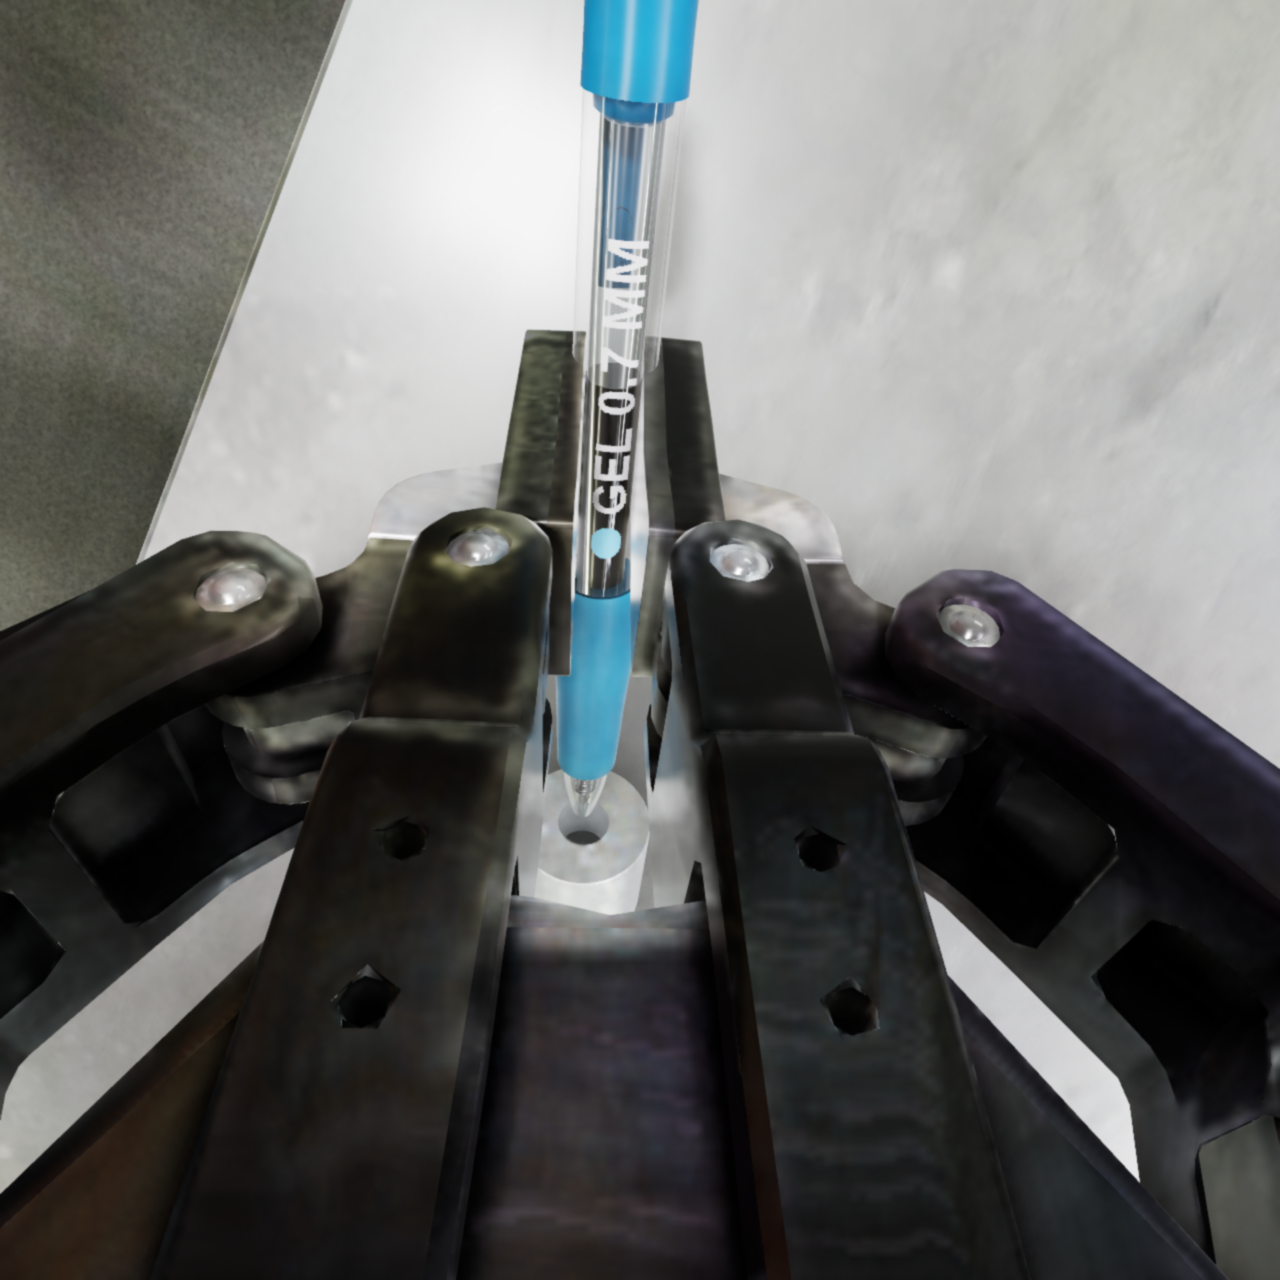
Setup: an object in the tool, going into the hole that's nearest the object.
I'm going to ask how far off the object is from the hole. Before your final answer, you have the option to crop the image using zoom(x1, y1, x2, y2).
zoom(510, 670, 760, 920)
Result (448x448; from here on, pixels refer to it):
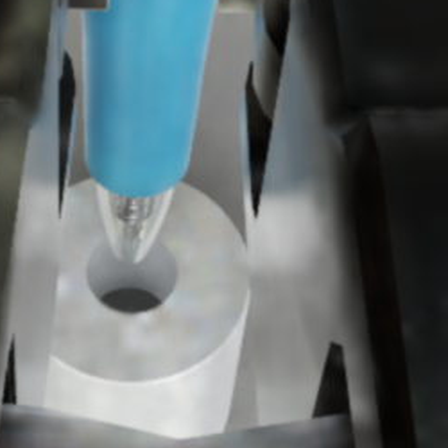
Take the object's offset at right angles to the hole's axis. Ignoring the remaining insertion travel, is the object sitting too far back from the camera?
No.
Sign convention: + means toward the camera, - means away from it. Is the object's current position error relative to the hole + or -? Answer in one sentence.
The error is +.
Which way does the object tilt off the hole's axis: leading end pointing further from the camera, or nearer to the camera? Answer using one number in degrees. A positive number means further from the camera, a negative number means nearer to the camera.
-7
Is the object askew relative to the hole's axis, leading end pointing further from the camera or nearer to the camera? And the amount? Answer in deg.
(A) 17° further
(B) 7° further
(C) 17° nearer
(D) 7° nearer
D
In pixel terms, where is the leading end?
[130, 249]
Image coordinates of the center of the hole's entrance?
[132, 271]
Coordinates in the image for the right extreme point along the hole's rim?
[177, 274]
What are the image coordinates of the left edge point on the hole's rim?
[86, 269]
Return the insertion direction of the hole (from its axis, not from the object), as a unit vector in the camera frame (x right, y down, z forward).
[-0.08, 0.65, 0.76]
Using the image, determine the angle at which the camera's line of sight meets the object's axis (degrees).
36
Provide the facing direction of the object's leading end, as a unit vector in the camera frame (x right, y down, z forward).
[-0.09, 0.73, 0.68]
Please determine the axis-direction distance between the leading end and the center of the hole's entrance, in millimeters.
9.1
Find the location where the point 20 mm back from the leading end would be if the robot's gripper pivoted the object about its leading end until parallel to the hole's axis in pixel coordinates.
[136, 138]
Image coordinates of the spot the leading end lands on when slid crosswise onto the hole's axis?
[134, 227]
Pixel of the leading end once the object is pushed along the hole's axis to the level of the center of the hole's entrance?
[127, 293]
